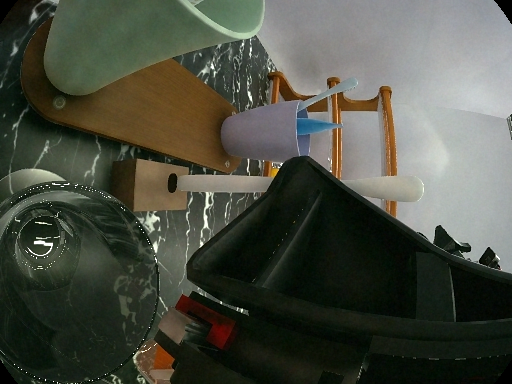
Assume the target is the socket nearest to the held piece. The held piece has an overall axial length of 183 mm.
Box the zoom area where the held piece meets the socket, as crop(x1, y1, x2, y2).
crop(130, 150, 230, 250)
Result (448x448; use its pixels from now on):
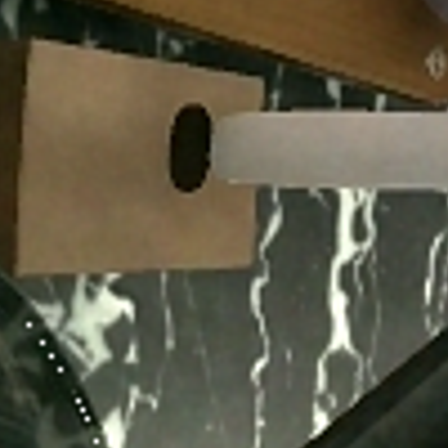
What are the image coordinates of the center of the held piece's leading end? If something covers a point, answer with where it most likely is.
(215, 147)
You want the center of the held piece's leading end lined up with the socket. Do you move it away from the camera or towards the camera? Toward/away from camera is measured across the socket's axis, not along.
towards
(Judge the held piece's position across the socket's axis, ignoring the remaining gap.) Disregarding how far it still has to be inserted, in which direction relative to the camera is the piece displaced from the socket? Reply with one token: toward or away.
away
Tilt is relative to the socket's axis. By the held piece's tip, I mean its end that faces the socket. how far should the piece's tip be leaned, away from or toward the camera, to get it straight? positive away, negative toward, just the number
-12°
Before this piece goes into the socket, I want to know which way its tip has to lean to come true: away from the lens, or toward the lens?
Toward the lens
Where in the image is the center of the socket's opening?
(190, 147)
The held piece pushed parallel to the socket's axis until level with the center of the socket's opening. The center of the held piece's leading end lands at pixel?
(214, 147)
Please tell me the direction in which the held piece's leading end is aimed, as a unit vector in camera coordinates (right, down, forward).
[-0.80, -0.04, 0.60]
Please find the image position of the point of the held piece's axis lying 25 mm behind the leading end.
(285, 148)
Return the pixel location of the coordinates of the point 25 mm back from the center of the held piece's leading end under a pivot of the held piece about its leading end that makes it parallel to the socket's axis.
(305, 151)
